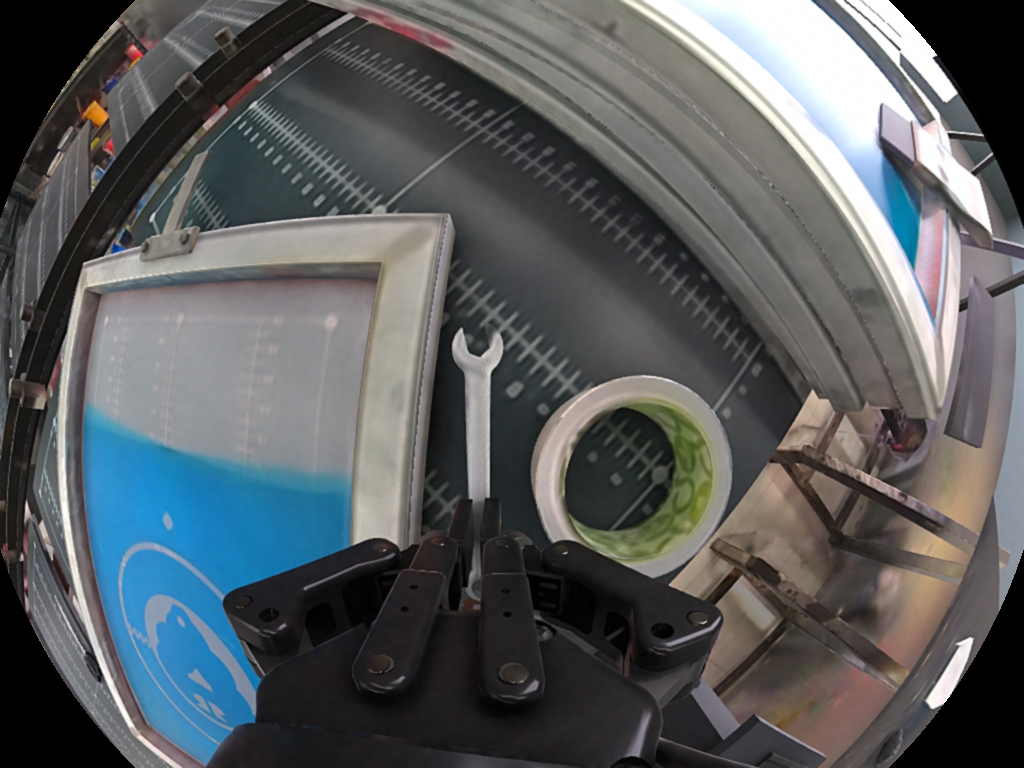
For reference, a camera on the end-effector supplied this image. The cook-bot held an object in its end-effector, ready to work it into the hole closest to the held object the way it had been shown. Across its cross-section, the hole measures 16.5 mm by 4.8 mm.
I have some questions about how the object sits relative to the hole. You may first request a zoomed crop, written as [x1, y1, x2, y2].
[420, 500, 600, 680]
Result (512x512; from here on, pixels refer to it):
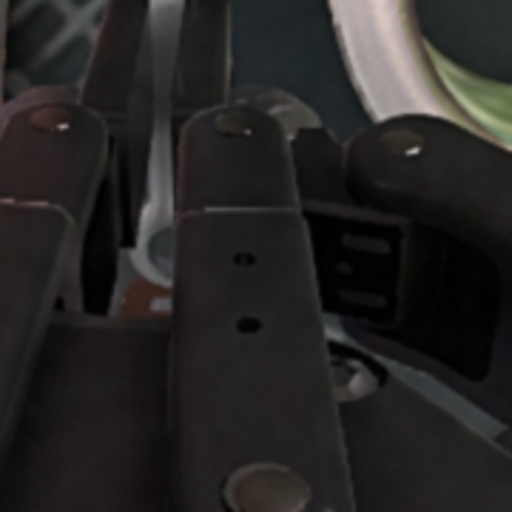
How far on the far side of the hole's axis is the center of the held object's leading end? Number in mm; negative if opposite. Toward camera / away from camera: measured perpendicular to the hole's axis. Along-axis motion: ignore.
-10.6
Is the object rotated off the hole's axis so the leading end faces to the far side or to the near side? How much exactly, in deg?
far side, 10°
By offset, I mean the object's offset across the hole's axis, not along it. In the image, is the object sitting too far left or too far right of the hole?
Left
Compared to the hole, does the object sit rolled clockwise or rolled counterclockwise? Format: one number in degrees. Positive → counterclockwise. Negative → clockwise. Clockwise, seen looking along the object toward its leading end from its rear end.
3
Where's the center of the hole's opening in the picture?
(201, 305)
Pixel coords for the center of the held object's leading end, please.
(176, 280)
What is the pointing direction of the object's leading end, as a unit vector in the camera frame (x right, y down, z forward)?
[0.00, 1.00, 0.07]
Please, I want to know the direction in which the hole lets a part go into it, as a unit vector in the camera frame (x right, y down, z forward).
[0.01, 0.99, -0.10]
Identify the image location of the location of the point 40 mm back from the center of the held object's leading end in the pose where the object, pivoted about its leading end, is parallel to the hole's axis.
(169, 66)
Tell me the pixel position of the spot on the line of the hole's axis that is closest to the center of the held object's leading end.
(200, 254)
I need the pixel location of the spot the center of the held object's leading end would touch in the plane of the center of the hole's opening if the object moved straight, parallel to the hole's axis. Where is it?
(178, 332)
